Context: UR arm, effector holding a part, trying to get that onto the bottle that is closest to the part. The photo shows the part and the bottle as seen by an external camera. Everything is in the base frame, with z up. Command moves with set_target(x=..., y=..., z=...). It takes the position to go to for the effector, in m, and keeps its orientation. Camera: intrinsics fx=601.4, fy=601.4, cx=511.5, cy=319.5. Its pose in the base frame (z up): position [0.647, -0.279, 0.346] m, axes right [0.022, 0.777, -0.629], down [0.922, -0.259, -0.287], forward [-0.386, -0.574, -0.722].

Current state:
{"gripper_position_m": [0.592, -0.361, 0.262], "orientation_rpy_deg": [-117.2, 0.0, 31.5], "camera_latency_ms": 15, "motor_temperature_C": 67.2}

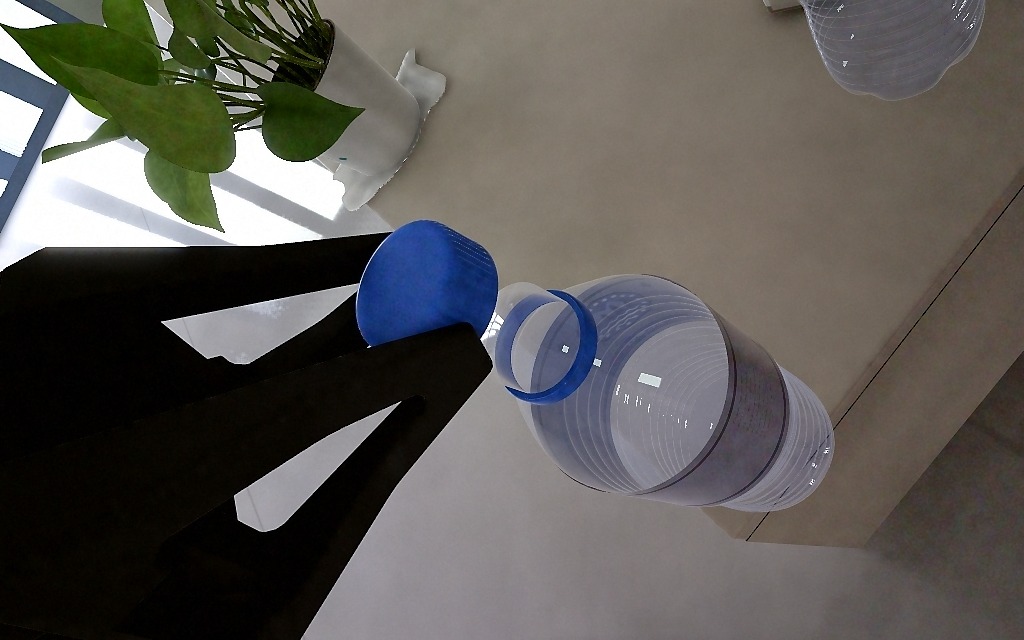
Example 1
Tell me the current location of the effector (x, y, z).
[0.592, -0.361, 0.262]
